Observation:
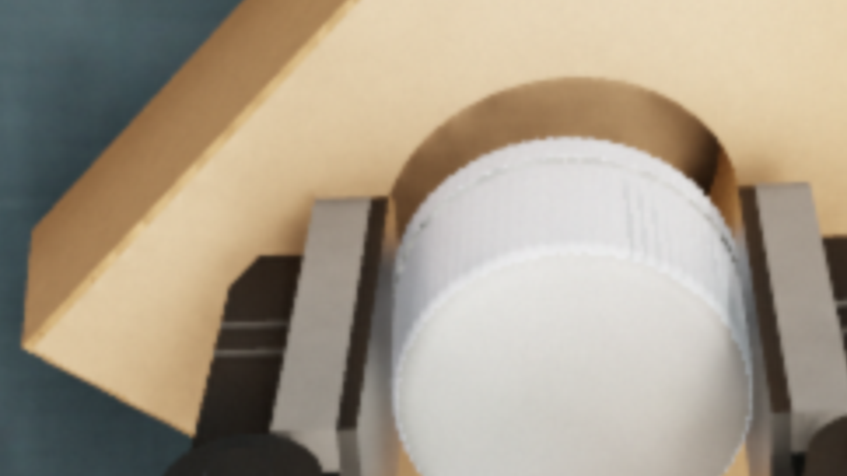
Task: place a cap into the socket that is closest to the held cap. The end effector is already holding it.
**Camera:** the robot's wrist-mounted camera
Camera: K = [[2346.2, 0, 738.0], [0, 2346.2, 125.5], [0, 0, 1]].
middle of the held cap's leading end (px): (568, 289)
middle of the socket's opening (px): (563, 228)
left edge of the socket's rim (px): (385, 268)
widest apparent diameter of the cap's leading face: 350 px
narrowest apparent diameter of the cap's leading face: 296 px
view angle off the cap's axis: 32°
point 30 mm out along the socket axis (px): (611, 441)
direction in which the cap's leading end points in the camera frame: [-0.06, -0.47, 0.88]
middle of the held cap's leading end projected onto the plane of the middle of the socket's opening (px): (559, 248)
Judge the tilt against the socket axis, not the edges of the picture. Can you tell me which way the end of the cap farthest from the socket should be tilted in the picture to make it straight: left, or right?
Right
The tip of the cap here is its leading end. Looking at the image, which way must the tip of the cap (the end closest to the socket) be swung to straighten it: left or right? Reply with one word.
left
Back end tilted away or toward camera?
toward
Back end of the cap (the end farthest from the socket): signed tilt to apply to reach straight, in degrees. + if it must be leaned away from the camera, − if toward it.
8°
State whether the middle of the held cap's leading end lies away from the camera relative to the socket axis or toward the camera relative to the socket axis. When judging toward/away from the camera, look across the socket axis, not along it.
away
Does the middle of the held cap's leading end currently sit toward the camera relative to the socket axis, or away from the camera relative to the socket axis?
away
